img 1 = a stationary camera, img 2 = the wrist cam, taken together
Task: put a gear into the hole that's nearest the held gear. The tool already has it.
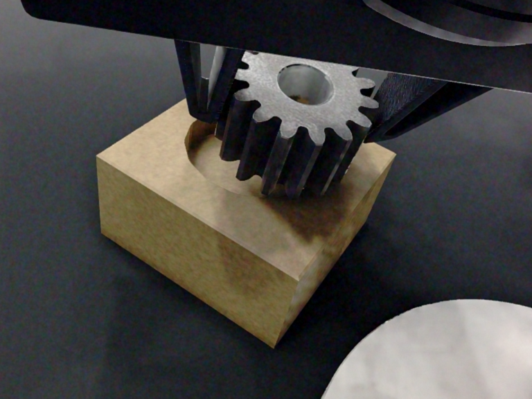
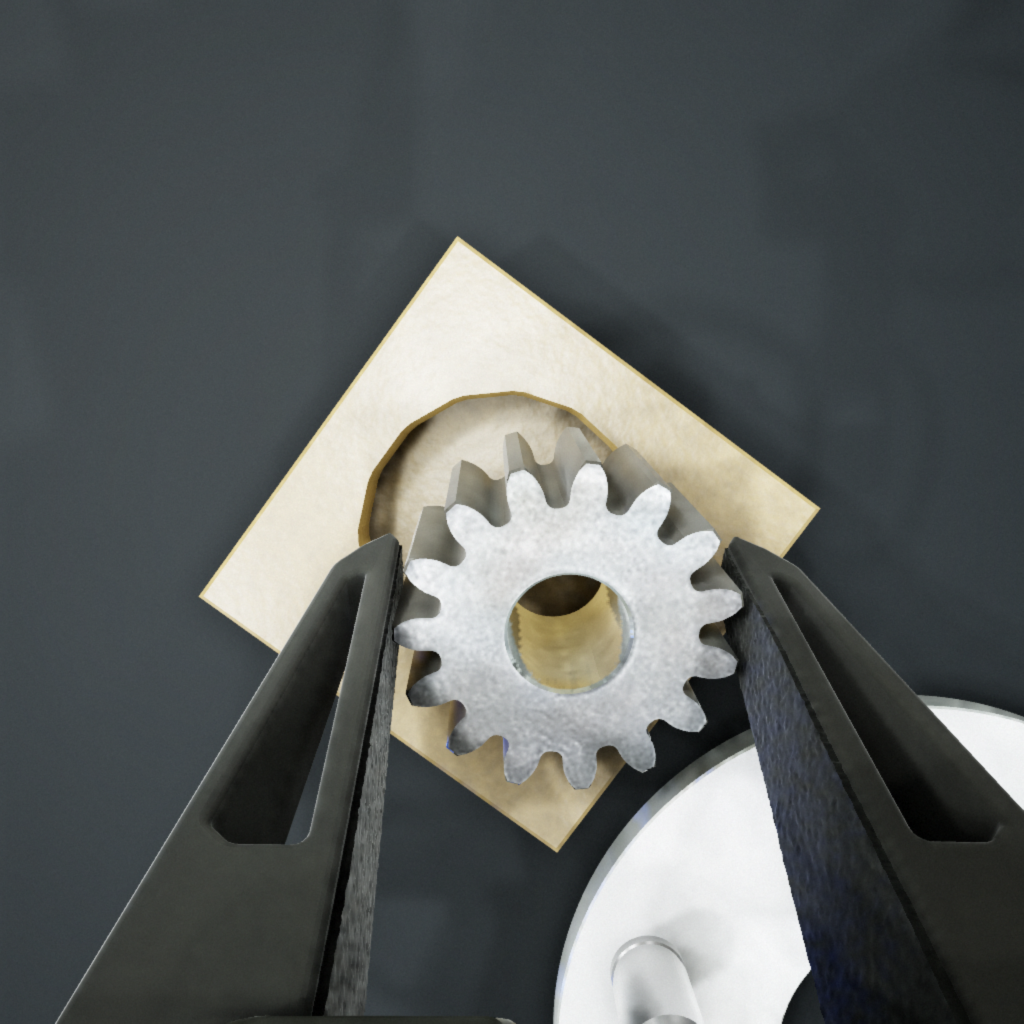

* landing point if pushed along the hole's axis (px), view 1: (279, 158)
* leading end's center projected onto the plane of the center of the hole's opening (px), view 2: (551, 562)
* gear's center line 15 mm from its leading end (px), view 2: (562, 604)
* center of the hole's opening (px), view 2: (502, 536)
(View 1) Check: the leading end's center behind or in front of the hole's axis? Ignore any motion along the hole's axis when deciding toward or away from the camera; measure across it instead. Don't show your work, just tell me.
in front
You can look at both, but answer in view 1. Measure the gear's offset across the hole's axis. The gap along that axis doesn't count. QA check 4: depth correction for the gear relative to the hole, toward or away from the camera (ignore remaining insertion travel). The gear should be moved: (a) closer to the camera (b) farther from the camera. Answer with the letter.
b
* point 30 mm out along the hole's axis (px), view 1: (272, 65)
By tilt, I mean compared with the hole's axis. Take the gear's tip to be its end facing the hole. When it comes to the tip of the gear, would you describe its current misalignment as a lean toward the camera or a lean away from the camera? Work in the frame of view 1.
Away
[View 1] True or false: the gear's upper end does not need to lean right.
true
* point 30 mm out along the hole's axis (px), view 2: (500, 561)
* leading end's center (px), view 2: (553, 568)
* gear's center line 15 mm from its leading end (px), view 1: (295, 109)
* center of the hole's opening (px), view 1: (254, 147)
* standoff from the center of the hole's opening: 6.2 mm
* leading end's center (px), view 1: (283, 143)
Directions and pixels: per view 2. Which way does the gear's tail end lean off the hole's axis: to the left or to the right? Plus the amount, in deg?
right, 1 deg
